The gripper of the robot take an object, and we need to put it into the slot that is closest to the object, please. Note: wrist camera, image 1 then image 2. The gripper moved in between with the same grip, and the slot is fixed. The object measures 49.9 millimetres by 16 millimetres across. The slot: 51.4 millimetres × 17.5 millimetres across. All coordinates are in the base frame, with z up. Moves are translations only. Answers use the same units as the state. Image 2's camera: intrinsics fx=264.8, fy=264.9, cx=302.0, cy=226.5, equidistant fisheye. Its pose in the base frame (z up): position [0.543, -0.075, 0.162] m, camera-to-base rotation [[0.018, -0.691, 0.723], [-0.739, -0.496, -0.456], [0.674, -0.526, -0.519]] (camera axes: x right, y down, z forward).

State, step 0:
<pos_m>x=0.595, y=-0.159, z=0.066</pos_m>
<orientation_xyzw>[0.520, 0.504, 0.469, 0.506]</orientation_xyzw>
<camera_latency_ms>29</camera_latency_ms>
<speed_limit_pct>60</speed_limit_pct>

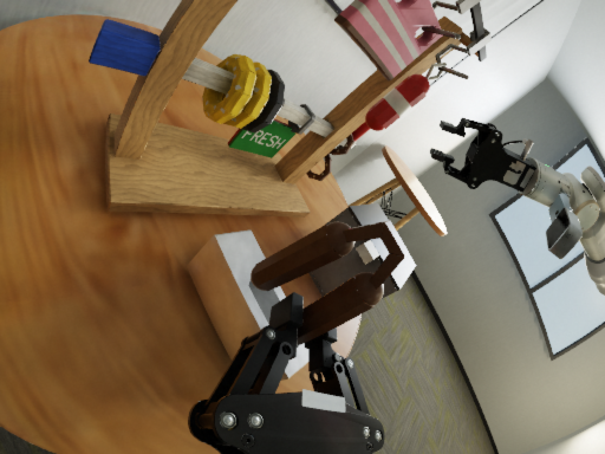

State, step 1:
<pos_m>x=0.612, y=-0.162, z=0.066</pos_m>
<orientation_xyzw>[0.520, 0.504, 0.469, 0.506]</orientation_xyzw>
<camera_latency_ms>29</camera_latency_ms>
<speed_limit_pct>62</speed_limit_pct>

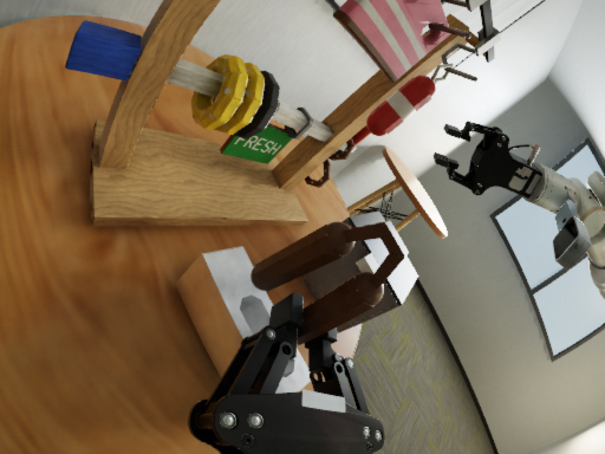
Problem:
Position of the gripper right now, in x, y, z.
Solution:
x=0.612, y=-0.162, z=0.066
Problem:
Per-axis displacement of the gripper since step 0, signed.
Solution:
x=0.017, y=-0.003, z=0.000
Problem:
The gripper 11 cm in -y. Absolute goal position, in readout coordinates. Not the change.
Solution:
x=0.612, y=-0.272, z=0.066
